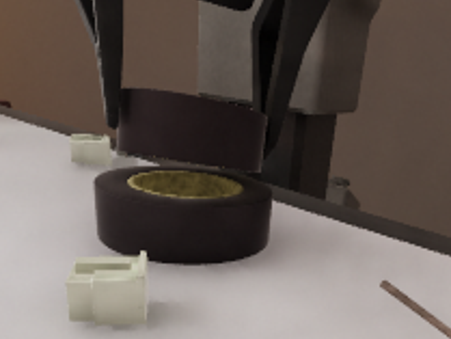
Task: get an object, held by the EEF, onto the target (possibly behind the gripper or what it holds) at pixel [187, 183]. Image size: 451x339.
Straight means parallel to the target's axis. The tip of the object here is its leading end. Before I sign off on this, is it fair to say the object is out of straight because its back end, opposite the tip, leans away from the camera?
Yes
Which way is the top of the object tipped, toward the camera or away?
away
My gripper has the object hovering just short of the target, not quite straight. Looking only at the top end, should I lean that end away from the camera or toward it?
Toward the camera.
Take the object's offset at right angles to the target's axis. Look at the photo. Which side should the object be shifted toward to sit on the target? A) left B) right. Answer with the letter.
A
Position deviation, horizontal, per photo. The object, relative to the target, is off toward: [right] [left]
Right
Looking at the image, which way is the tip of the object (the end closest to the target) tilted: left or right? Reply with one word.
left
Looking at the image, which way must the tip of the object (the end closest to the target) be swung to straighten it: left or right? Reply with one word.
right
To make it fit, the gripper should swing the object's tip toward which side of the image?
Right
